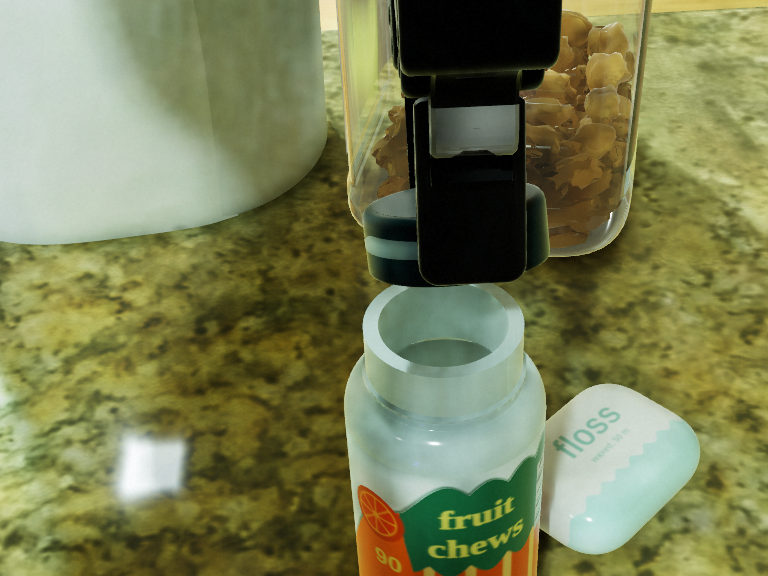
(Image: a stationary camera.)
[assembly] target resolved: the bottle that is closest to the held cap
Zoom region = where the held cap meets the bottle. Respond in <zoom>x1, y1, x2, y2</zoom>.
<zoom>270, 100, 640, 470</zoom>
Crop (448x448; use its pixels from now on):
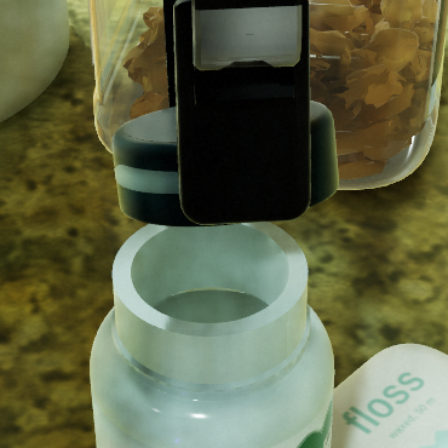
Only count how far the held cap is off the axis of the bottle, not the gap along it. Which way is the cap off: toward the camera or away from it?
Toward the camera, 2.9 mm.
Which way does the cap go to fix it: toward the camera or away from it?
Away from the camera, 2.9 mm.
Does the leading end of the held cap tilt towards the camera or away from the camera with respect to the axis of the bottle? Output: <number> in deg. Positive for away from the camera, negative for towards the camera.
-23
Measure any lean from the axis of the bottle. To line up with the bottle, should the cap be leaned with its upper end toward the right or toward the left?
Its upper end should be leaned toward the right.
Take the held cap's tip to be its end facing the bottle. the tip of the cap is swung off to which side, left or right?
right
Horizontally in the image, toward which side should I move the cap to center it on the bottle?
The left.
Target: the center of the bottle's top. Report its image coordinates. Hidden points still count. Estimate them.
[209, 268]
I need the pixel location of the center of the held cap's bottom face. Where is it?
[228, 195]
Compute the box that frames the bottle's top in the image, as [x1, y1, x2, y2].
[112, 208, 307, 336]
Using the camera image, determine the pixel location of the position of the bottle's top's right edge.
[308, 268]
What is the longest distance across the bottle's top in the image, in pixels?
195 px
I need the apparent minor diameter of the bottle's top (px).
128 px
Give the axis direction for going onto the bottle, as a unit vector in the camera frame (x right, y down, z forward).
[0.04, 0.77, 0.63]
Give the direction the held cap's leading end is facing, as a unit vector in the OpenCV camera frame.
[0.12, 0.95, 0.27]
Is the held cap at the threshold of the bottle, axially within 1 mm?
no
